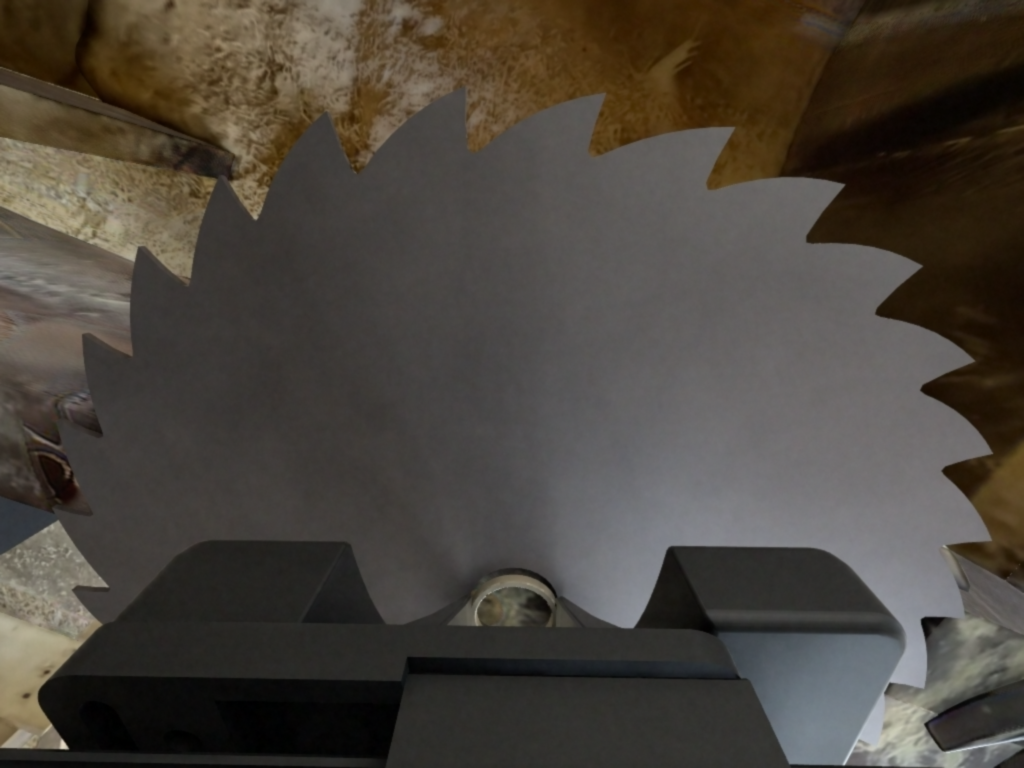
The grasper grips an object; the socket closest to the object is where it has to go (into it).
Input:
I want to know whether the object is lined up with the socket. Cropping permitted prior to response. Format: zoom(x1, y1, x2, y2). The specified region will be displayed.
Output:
zoom(440, 530, 600, 690)
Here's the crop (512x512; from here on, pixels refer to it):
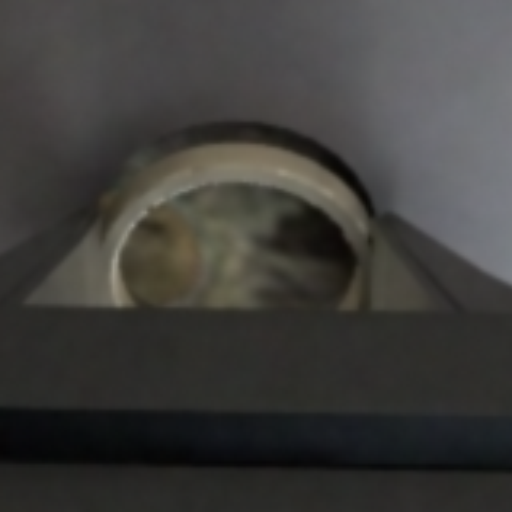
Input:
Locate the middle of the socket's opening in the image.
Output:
[236, 236]
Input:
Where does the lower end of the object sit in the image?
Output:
[236, 257]
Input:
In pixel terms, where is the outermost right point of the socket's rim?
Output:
[379, 239]
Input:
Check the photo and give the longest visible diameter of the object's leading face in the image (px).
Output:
282
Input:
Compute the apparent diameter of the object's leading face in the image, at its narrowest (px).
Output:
223
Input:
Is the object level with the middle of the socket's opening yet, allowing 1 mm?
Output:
yes
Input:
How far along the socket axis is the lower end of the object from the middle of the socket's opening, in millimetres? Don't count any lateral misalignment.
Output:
0.7 mm
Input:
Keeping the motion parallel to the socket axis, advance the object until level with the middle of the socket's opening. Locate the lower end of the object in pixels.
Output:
[236, 251]
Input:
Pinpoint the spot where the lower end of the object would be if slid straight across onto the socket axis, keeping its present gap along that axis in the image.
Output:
[236, 242]
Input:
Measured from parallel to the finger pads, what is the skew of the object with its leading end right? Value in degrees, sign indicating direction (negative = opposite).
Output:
0
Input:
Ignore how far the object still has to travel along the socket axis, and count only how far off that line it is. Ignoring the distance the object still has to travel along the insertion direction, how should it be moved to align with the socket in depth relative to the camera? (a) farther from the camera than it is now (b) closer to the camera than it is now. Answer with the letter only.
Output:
b
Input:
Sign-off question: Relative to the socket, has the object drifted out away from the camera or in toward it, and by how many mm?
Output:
Out away from the camera, 2.0 mm
